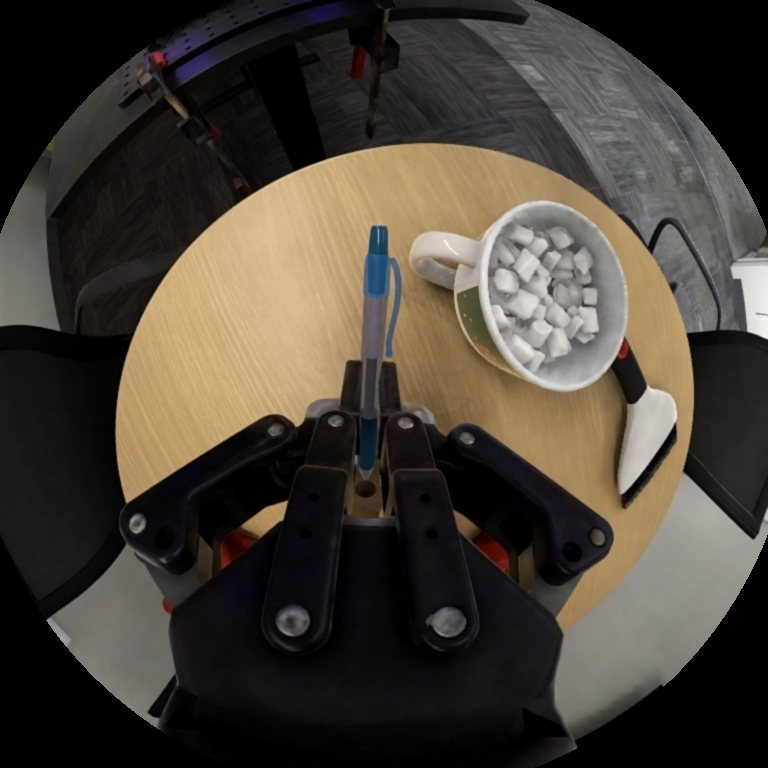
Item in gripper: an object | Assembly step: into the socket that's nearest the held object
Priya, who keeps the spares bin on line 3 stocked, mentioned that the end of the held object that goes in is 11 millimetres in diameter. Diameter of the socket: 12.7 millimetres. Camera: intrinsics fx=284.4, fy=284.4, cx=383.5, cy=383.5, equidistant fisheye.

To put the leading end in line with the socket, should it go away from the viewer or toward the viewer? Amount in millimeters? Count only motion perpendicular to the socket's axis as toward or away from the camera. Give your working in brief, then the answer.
Leading end at (365, 479), socket at (365, 488)
Gap along the axis ≈ 1.0 mm
Pushed straight in, it lands at (365, 480)
Its miss has a component of 8.8 px away from the viewer
Scale that way ≈ 1.3 px/mm
Offset = 8.8 / 1.3 = 6.8 mm
Final answer: 6.8 mm toward

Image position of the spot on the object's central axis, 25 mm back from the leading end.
(366, 451)

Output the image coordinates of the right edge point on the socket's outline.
(376, 489)

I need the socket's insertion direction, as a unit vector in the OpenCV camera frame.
[-0.08, 0.83, 0.55]

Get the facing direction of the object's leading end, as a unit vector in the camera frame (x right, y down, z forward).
[-0.08, 0.83, 0.55]

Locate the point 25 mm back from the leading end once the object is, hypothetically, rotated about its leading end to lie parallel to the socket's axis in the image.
(367, 451)
